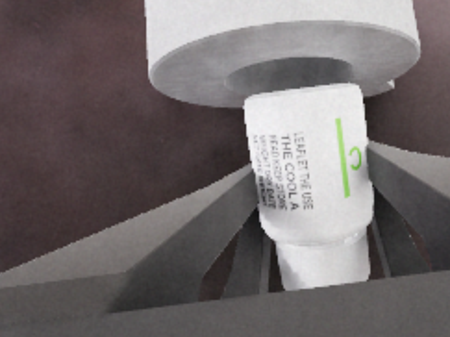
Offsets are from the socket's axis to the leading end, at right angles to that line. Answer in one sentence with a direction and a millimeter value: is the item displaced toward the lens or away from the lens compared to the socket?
It is displaced 7 mm toward the lens.

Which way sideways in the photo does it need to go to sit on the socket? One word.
left

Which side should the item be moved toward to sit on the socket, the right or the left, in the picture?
left

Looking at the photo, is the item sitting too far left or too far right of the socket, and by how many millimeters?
Too far right, 3 mm

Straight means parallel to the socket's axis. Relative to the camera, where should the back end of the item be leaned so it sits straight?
Toward the camera

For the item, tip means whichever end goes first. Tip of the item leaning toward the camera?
Yes
